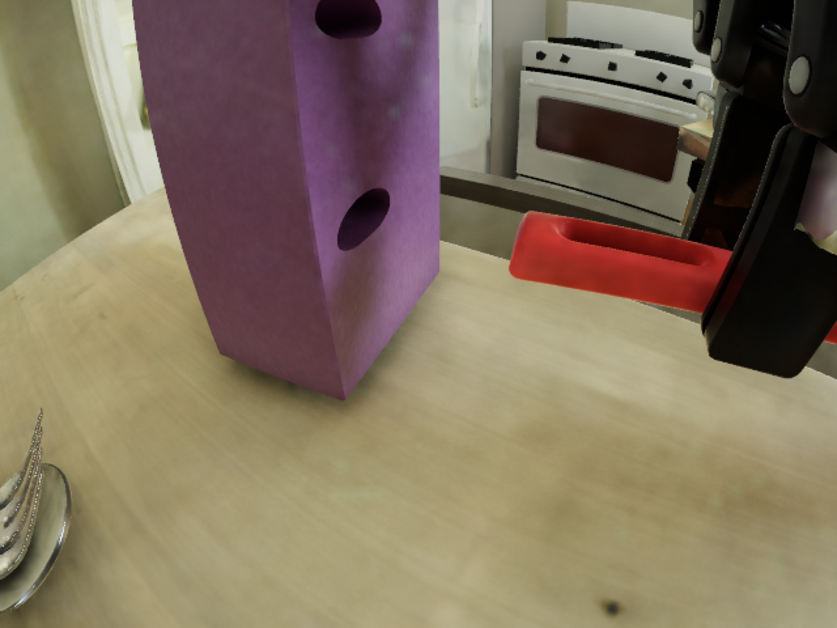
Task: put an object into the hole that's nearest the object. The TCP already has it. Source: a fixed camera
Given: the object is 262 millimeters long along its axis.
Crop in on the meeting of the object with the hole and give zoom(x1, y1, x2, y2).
zoom(280, 0, 770, 490)
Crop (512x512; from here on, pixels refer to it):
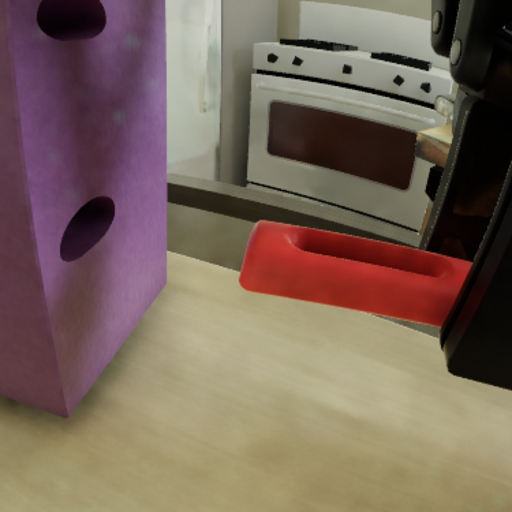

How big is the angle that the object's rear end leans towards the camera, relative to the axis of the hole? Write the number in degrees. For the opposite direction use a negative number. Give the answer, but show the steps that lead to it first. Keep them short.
If it were straight, the object would be seen about 82° from end-on
It's seen about 85° from end-on
Its rear end leans 85 - 82 = 3° away from the camera, so its leading end points towards the camera
=> -3

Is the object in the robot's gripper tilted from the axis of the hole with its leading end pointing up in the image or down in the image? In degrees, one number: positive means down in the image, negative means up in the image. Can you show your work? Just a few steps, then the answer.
Leading end at (245, 250)
30 mm back along its center line: (405, 279)
If it were straight, that would be at (406, 284)
The difference has a component of 4.5 px up in the image
At about 5.63 px/mm, that's 4.5 / 5.63 = 0.8 mm
Its rear end leans asin(0.8 / 30) = 2° that way, so its leading end points down in the image
=> +2

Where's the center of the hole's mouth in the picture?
(89, 225)

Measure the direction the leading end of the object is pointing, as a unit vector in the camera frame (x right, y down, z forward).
[-0.94, -0.18, 0.28]

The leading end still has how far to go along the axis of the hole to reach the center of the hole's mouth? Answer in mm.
32.3 mm

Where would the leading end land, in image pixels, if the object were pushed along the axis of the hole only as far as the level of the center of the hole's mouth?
(87, 224)

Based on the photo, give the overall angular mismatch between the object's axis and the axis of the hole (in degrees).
3 deg
